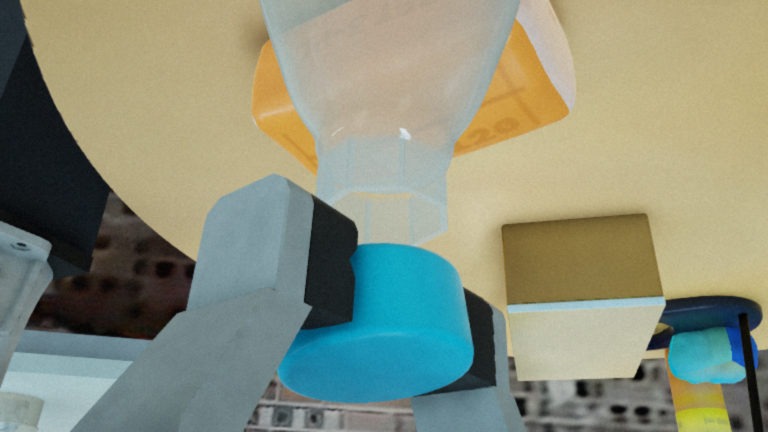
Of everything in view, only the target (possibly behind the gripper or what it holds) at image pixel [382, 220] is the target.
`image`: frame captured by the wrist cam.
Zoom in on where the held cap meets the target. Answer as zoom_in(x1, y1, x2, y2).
zoom_in(170, 40, 510, 380)
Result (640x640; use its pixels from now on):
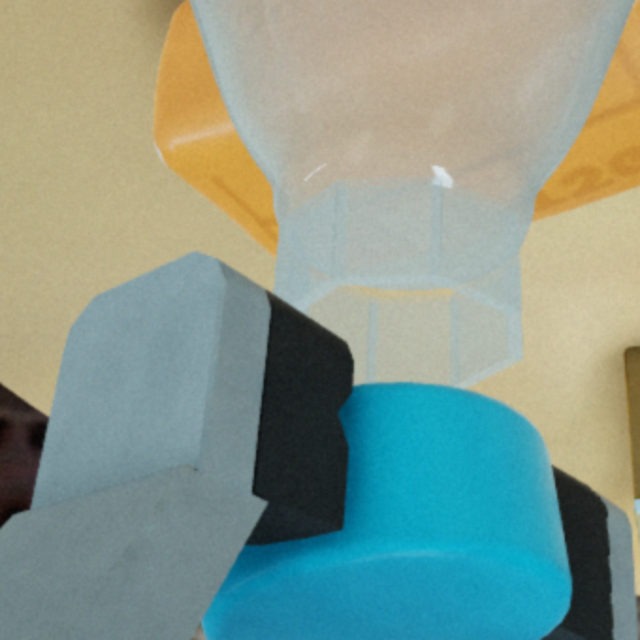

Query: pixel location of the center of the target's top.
[400, 339]

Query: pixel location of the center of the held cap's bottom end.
[376, 467]

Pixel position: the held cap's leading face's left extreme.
[202, 478]

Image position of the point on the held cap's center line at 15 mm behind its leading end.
[389, 628]

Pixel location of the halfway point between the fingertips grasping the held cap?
[388, 399]

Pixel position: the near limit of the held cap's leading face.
[376, 376]

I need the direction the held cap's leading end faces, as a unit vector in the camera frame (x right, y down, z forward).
[-0.09, -0.83, 0.56]

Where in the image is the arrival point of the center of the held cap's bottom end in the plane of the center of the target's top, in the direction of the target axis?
[382, 321]

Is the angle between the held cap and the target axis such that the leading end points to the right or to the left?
left

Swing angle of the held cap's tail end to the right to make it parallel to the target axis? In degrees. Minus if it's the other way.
-6.4

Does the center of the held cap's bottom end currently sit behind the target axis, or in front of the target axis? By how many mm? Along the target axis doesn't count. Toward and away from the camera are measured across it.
in front, 3.6 mm

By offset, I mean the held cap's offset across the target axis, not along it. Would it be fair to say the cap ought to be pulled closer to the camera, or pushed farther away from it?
pushed

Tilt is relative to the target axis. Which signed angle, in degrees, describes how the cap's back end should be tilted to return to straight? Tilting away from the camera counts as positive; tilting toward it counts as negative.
+5.0°

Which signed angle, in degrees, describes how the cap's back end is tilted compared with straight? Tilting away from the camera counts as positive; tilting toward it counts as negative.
-5.0°
